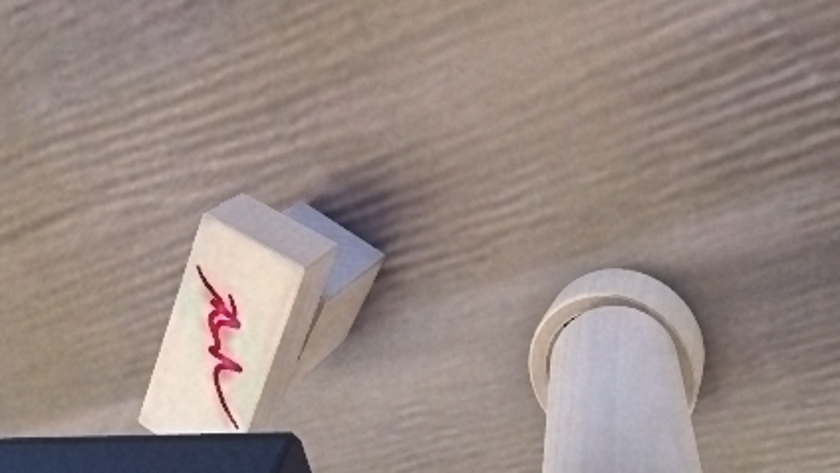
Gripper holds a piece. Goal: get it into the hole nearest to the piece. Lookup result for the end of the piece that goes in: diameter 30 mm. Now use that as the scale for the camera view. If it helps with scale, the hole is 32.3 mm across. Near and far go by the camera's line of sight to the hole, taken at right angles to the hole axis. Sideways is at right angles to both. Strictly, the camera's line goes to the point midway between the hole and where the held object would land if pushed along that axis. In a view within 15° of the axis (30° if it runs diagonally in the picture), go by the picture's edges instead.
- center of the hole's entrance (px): [610, 375]
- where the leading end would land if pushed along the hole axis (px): [618, 354]
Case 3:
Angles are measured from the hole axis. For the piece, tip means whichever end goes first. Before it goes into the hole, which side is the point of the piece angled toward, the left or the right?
It's angled toward the left.
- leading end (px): [614, 365]
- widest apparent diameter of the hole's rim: 141 px
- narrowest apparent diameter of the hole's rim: 121 px
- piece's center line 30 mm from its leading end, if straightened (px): [582, 441]
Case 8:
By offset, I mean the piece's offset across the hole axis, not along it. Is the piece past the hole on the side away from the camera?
No
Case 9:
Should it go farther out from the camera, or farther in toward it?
Farther out from the camera, 6.2 mm.
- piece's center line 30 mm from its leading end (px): [619, 446]
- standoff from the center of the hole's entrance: 5.3 mm
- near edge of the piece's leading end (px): [636, 309]
